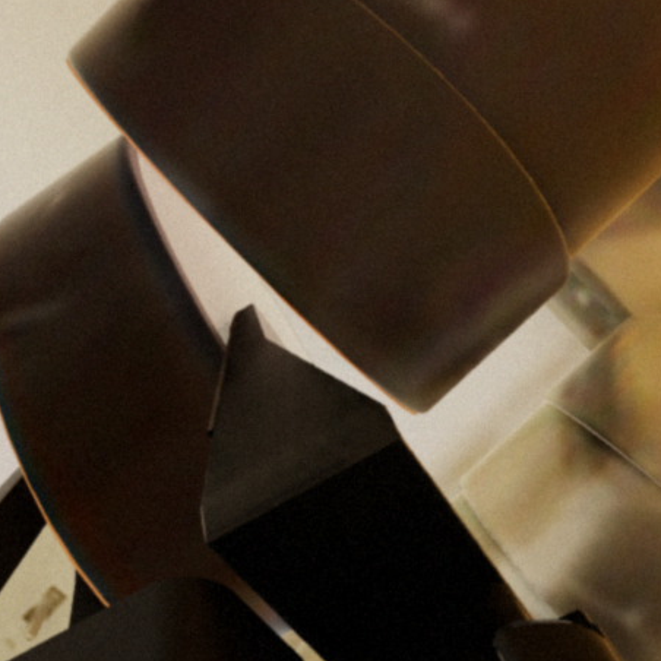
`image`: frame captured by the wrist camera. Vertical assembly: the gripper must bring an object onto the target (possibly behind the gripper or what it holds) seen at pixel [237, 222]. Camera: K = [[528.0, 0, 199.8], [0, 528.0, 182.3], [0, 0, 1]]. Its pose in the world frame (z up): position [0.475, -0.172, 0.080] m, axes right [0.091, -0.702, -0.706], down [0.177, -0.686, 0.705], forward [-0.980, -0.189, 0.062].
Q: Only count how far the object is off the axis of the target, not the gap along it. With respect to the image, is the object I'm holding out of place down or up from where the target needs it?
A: down

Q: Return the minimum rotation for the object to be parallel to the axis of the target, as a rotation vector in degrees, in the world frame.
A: [10, 4, 0]

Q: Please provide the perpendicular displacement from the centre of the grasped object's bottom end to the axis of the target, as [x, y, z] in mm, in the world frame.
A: [-3.5, 23.6, 0.0]

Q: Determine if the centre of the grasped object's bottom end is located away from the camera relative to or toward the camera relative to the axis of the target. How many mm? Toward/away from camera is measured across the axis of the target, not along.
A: Unclear from this view: probably between 2.0 mm toward and 16.0 mm away. I'd look again from closer, or from another side.

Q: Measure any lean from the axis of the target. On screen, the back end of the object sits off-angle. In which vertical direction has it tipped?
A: Up

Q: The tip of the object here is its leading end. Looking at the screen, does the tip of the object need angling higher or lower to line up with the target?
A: Higher
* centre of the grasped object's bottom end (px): (258, 314)
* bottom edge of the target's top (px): (409, 398)
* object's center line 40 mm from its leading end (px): (148, 384)
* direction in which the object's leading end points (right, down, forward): [0.82, -0.56, -0.10]
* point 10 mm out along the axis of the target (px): (213, 246)
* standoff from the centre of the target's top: 14.9 mm
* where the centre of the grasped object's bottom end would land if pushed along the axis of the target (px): (294, 279)
